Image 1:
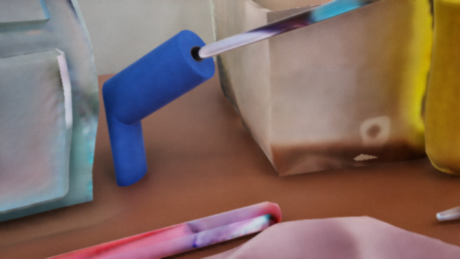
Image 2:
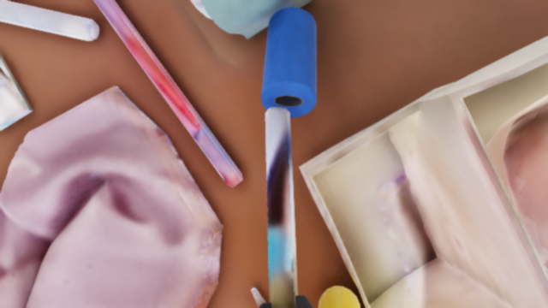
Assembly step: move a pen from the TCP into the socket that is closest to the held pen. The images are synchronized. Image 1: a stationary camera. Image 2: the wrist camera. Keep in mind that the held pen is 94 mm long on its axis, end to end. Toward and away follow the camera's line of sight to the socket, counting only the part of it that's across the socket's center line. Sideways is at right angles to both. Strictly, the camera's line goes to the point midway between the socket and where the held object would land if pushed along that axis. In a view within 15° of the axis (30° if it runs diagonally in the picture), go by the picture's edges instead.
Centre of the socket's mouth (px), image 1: (197, 53)
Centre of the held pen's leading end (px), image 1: (201, 53)
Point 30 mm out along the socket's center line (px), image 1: (263, 12)
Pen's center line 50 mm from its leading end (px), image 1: (334, 6)
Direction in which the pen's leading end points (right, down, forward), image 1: [-0.90, 0.27, 0.35]
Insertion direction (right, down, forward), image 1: [-0.78, 0.42, 0.46]
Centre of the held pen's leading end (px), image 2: (277, 108)
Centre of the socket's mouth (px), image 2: (288, 101)
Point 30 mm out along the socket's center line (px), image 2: (285, 172)
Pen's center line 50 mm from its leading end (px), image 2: (281, 250)
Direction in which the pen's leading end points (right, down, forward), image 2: [-0.02, -0.94, 0.33]
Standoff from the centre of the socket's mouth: 3 mm
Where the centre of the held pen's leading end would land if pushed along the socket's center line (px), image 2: (277, 101)
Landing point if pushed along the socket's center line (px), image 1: (194, 57)

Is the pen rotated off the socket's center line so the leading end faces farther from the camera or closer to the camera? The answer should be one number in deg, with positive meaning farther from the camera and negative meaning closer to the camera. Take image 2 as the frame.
-12

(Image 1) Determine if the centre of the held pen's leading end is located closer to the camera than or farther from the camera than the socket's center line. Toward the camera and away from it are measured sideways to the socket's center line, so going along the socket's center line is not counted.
Closer

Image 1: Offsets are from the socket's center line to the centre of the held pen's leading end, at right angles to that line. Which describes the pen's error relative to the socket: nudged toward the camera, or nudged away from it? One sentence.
It's nudged toward the camera.
